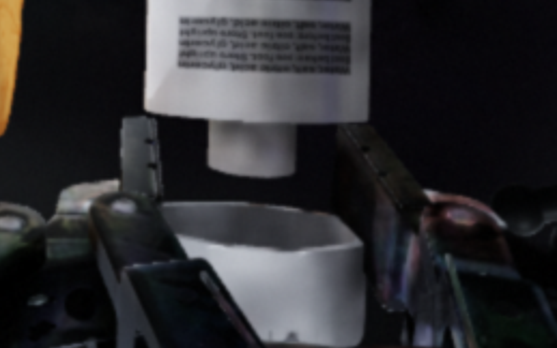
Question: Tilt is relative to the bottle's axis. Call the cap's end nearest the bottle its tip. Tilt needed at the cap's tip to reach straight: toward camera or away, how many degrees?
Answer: Away, 3°
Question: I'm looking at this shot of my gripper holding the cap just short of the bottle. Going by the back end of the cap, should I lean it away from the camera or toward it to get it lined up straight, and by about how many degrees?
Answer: Toward the camera, 3°
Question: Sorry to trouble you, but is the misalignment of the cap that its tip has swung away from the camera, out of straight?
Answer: No
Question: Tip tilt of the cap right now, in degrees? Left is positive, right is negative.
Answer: -2°
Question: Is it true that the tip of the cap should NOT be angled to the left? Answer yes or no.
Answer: no
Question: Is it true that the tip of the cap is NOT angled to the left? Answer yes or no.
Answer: yes
